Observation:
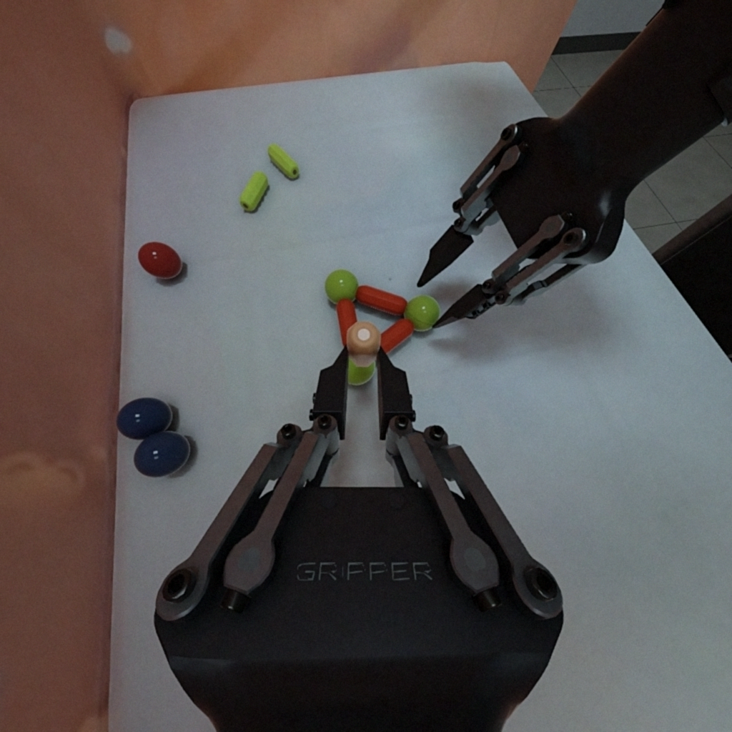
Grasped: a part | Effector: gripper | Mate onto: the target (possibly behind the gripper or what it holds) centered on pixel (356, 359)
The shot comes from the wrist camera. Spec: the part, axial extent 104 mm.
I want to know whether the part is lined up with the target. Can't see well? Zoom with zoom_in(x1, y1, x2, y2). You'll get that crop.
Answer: zoom_in(310, 330, 410, 430)
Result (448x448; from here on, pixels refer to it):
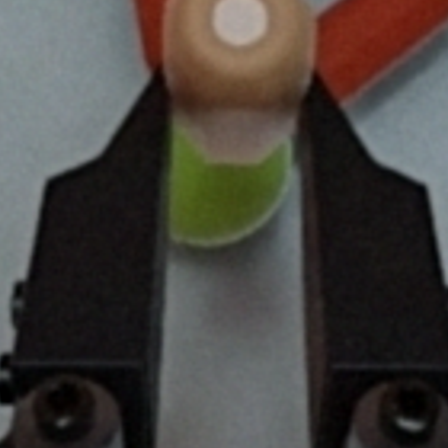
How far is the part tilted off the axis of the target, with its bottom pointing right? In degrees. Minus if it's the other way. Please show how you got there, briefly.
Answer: Bottom at (234, 144)
50 mm back along its center line: (236, 78)
If it were straight, that would be at (241, 26)
The difference has a component of 4.2 px left
At about 7.38 px/mm, that's 4.2 / 7.38 = 0.6 mm
Its back end leans asin(0.6 / 50) = 1° that way, so its bottom points right
=> +1
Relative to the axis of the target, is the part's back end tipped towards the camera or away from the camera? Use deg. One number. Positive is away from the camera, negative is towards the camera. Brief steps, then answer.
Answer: Bottom at (234, 144)
50 mm back along its center line: (236, 78)
If it were straight, that would be at (241, 26)
The difference has a component of 50.2 px towards the camera
At about 6.79 px/mm, that's 50.2 / 6.79 = 7.4 mm
Its back end leans asin(7.4 / 50) = 9° that way, so its bottom points away from the camera
=> -9
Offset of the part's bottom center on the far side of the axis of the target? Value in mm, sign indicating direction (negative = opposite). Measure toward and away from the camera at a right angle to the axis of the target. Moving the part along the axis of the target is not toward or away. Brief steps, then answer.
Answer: Bottom at (234, 144), target at (205, 130)
Gap along the axis ≈ 7.8 mm
Pushed straight on, it lands at (233, 158)
Its miss has a component of 27.6 px towards the camera
Scale that way ≈ 5.08 px/mm
Offset = 27.6 / 5.08 = 5.4 mm
=> -5.4
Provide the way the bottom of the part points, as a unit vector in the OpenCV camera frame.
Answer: [-0.02, 0.17, 0.99]
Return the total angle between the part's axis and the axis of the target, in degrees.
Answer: 9
